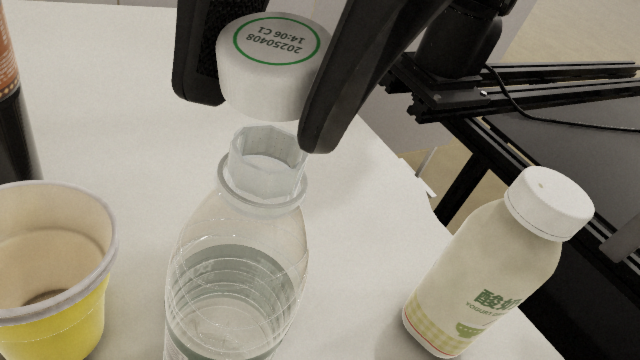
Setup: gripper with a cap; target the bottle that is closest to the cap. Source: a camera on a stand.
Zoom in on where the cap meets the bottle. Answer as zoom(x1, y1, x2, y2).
zoom(170, 0, 390, 220)
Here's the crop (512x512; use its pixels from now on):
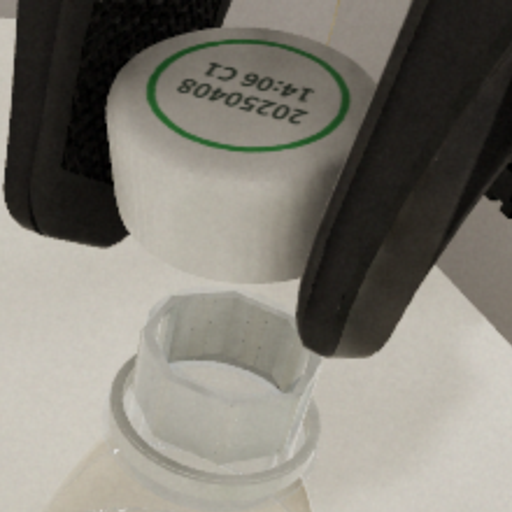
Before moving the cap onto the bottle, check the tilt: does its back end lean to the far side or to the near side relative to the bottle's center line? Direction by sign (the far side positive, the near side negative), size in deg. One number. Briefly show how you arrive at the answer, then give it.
If it were straight, the cap would be seen about 60° from end-on
It's seen about 52° from end-on
Its back end leans 60 - 52 = 8° to the near side, so its leading end points to the far side
Answer: -8
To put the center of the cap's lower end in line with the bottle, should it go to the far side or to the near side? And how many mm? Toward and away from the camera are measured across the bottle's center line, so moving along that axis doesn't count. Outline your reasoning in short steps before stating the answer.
Leading end at (248, 198), bottle at (234, 340)
Gap along the axis ≈ 23.6 mm
Pushed straight on, it lands at (214, 346)
Its miss has a component of 10.6 px to the near side
Scale that way ≈ 4.48 px/mm
Offset = 10.6 / 4.48 = 2.4 mm
Answer: 2.4 mm to the far side
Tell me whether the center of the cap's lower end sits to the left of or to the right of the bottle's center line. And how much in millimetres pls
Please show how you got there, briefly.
Leading end at (248, 198), bottle at (234, 340)
Gap along the axis ≈ 23.6 mm
Pushed straight on, it lands at (214, 346)
Its miss has a component of 18.1 px left
Scale that way ≈ 7.29 px/mm
Offset = 18.1 / 7.29 = 2.5 mm
Answer: 2.5 mm left
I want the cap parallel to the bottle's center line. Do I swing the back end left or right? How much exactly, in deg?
10 degrees right
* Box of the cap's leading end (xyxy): [117, 123, 376, 286]
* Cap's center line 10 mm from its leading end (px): (249, 126)
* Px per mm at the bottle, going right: 7.2
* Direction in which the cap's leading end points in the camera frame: [-0.09, 0.63, 0.77]
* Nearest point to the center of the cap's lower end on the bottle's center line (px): (271, 194)
